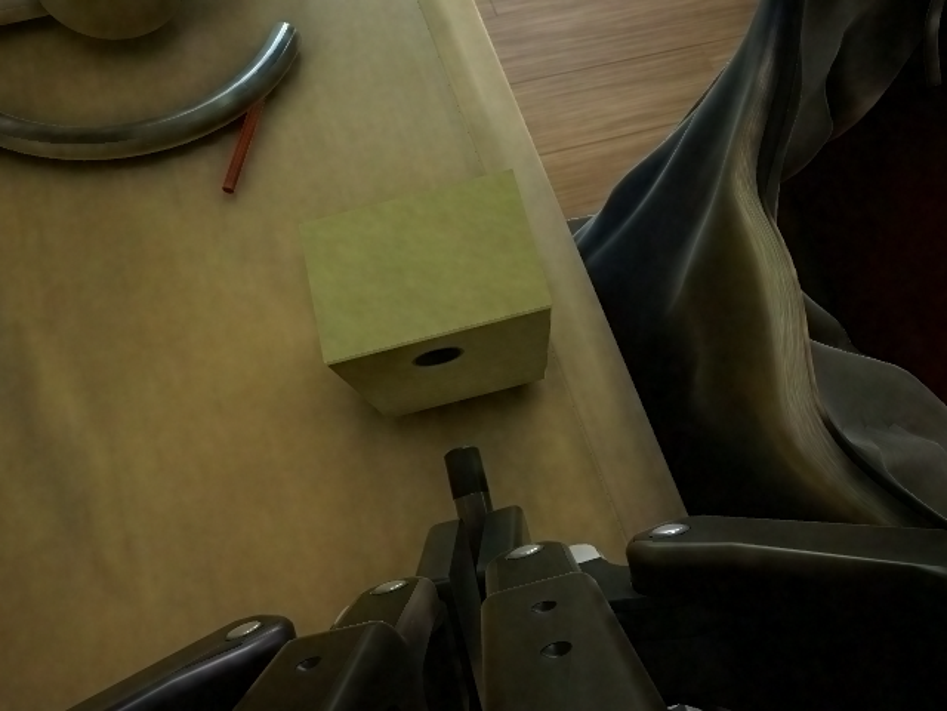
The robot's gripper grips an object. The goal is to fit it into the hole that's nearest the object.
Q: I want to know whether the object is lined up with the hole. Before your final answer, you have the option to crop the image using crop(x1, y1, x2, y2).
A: crop(280, 300, 600, 620)
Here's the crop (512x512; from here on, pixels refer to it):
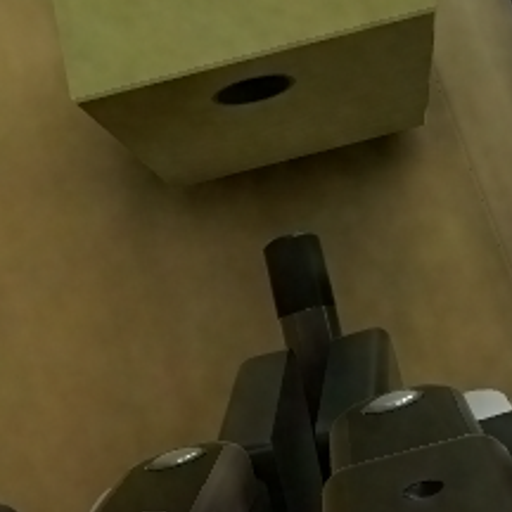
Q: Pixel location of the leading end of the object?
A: (289, 237)
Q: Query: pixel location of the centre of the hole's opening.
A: (253, 90)
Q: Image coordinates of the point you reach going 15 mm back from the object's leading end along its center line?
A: (315, 348)
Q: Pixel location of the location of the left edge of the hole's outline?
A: (216, 99)
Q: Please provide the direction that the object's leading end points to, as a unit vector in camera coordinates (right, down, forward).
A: [-0.24, -0.92, 0.32]
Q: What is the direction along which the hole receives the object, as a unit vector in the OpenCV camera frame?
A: [-0.23, -0.93, 0.28]
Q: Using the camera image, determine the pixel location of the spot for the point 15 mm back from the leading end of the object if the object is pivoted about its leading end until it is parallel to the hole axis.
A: (315, 349)
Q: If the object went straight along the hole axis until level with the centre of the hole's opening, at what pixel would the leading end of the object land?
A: (254, 91)
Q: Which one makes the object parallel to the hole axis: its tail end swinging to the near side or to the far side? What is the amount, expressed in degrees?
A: far side, 2°
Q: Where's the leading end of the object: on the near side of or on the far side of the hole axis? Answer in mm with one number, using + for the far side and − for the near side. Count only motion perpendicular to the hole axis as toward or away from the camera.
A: 0
